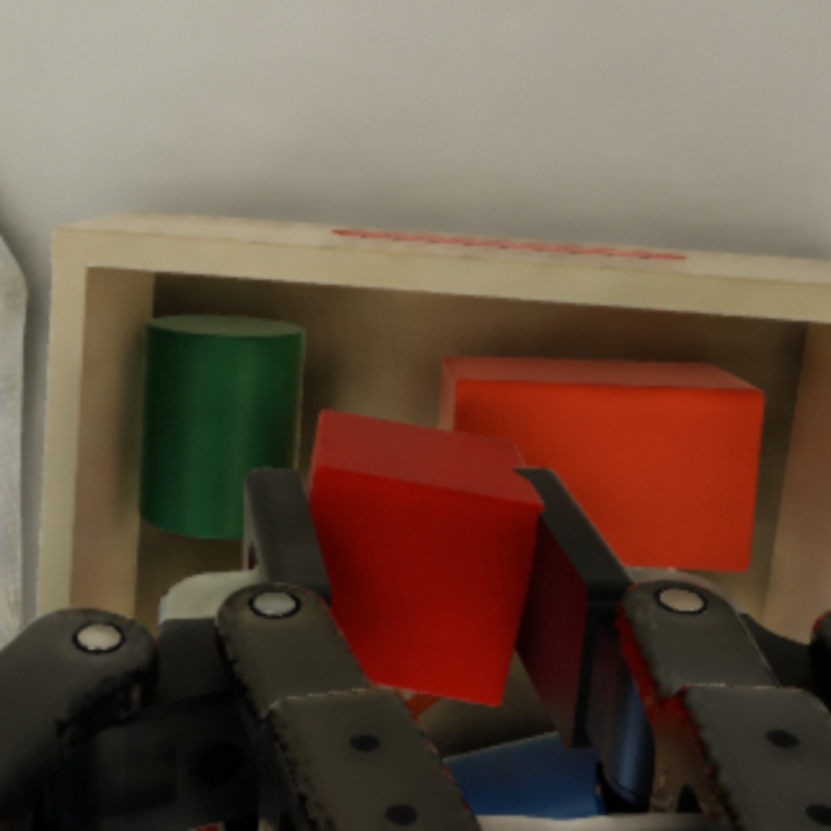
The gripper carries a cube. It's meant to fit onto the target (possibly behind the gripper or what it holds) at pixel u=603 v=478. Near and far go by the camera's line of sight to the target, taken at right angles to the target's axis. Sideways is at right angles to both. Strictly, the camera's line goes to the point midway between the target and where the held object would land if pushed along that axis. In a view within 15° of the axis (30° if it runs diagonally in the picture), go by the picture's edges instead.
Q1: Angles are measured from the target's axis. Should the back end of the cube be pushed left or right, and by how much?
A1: Right, 2.1°

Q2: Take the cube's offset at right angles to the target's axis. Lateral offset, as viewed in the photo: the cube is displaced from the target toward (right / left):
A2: Left

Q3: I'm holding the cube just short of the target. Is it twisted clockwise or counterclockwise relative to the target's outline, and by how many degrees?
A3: Clockwise, 8.0 degrees.

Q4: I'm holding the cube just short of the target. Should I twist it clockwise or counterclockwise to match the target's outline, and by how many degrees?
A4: Counterclockwise, 8.0 degrees.

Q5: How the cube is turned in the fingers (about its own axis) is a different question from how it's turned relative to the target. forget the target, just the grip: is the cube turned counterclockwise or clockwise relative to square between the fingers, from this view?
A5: clockwise

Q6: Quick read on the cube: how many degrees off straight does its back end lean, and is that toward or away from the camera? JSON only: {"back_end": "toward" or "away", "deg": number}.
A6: {"back_end": "away", "deg": 4.1}
